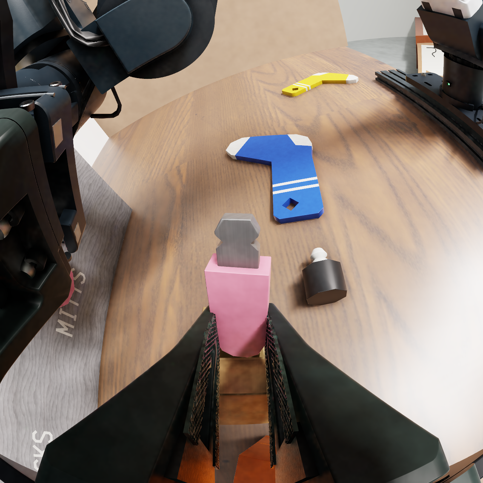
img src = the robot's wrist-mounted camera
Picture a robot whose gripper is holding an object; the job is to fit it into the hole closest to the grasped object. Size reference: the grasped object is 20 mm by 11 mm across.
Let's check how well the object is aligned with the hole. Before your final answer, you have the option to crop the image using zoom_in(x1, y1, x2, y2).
zoom_in(120, 210, 360, 450)
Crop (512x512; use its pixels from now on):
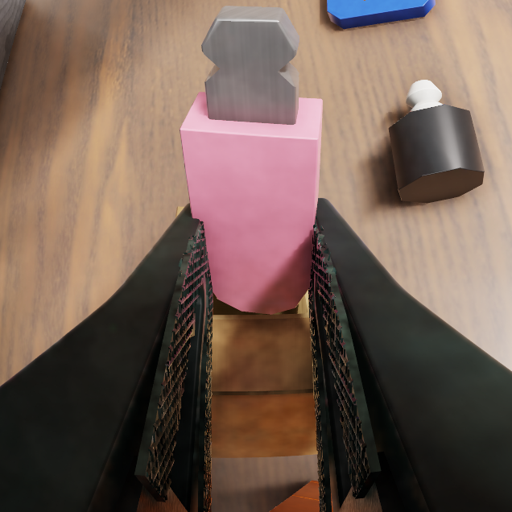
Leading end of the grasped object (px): (260, 292)
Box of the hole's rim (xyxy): [208, 274, 307, 314]
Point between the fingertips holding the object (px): (258, 224)
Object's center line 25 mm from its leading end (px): (257, 202)
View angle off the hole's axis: 43 degrees
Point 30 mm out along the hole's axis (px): (261, 186)
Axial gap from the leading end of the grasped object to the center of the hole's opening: 8.5 mm
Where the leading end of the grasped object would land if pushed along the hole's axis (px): (259, 318)
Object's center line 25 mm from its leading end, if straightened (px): (265, 193)

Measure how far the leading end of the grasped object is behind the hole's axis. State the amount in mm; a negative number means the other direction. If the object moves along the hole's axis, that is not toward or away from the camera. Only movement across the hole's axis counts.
-7.0

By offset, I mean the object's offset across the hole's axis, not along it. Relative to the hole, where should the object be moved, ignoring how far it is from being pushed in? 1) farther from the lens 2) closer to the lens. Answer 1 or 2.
1

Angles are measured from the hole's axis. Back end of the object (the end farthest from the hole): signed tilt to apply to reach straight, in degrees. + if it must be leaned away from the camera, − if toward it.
6°

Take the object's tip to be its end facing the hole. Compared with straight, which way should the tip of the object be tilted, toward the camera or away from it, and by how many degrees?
Toward the camera, 6°

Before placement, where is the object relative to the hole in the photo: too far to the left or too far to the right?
It's too far to the right.

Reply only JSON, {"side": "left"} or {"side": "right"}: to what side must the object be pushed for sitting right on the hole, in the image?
{"side": "left"}

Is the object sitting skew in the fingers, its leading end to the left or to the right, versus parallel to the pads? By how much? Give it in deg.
0 degrees

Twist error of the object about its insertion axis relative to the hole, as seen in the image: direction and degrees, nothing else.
clockwise 12°

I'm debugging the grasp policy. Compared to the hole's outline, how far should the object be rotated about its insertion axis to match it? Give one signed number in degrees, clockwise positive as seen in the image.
-12°

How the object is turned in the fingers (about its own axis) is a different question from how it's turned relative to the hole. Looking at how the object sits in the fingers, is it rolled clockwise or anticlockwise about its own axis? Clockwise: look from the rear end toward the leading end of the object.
Clockwise

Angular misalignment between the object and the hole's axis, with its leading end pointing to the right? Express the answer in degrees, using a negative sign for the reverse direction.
3

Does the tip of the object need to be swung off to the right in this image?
No.
